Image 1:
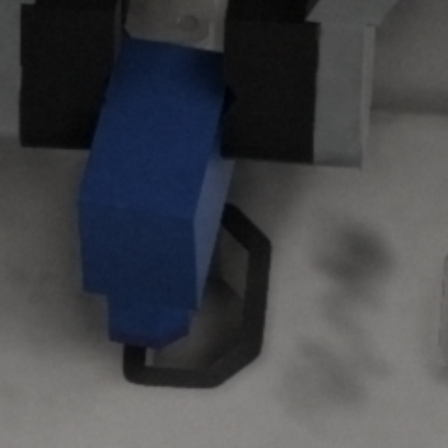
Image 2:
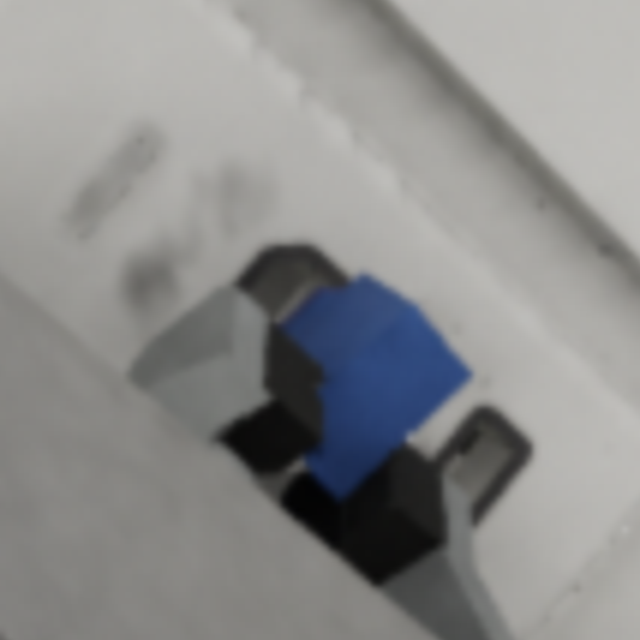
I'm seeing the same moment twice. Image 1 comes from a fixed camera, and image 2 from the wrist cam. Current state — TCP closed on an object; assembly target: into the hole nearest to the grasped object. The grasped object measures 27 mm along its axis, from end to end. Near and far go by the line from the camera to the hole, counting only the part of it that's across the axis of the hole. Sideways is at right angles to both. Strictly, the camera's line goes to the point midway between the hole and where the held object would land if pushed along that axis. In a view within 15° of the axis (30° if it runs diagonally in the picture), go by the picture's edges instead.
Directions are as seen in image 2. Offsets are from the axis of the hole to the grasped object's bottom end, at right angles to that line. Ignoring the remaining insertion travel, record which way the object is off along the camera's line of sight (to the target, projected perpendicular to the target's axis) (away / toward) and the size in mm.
Away, 4 mm
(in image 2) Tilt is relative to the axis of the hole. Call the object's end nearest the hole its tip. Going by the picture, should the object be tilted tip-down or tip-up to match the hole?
tip-down
